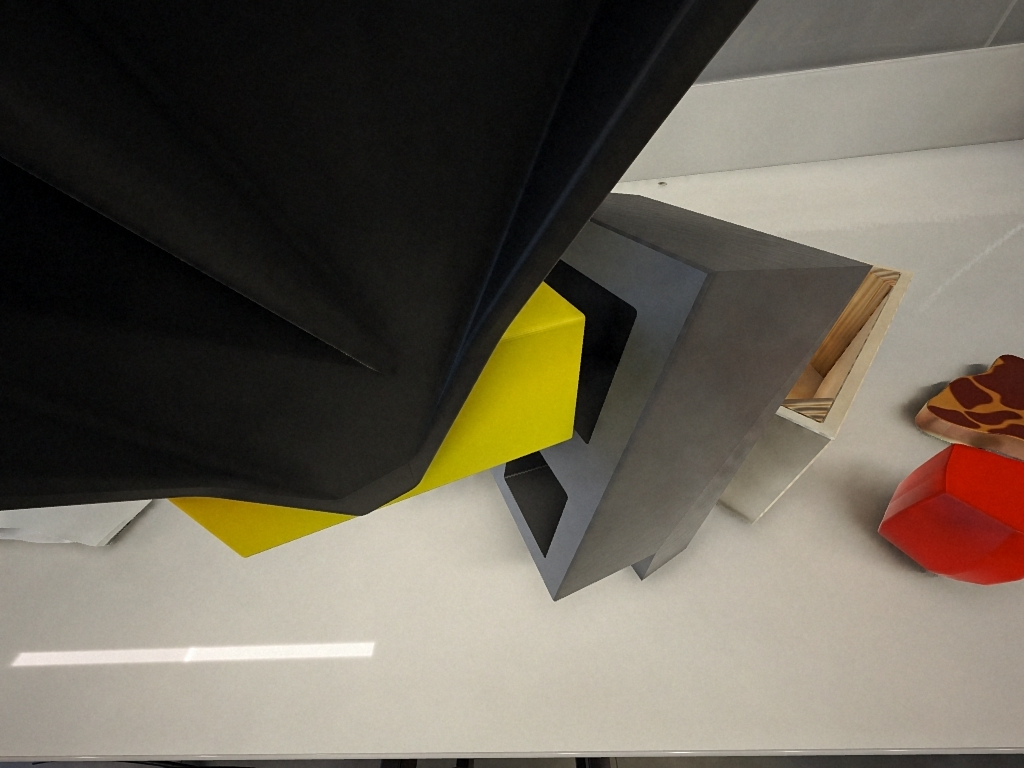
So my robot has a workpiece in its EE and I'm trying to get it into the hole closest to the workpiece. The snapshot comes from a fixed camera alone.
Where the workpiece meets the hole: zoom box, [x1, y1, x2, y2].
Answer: [400, 190, 760, 550]
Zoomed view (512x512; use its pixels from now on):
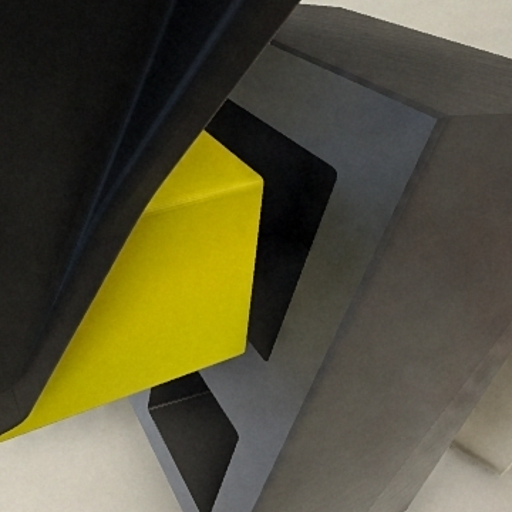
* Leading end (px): [203, 221]
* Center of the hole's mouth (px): [235, 220]
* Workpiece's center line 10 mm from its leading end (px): [140, 239]
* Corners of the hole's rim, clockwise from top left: [205, 83], [339, 171], [267, 364], [175, 248]
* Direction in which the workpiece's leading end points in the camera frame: [0.92, -0.28, 0.27]
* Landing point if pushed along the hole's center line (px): [229, 218]
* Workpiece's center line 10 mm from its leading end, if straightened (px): [141, 229]
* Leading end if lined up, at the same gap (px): [208, 224]

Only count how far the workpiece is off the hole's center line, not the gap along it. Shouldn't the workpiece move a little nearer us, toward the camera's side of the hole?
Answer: Yes

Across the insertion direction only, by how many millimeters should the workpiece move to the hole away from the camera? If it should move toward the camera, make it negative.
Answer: -1.5 mm

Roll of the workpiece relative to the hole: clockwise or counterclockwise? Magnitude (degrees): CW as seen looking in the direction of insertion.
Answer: 0 degrees

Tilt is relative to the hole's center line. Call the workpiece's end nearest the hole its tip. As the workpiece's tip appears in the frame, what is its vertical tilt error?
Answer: Tip tilted up

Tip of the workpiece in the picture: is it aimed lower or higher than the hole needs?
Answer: higher

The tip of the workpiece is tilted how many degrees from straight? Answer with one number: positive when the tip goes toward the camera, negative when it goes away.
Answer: +7°

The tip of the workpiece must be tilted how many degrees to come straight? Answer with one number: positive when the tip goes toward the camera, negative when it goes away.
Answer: -7°
